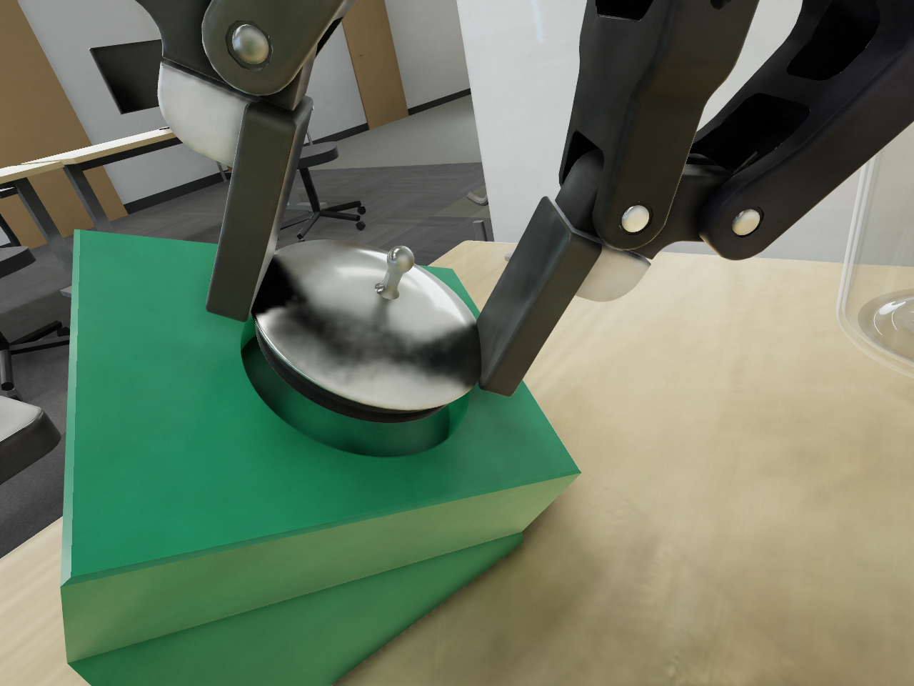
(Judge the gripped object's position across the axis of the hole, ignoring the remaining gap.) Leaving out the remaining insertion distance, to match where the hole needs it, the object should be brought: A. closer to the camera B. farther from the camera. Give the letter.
B
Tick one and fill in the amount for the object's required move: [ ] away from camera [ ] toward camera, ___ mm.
Away from camera, 3 mm
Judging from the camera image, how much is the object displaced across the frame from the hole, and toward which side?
1 mm toward the left
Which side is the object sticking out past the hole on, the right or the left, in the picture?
left
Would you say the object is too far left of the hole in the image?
Yes
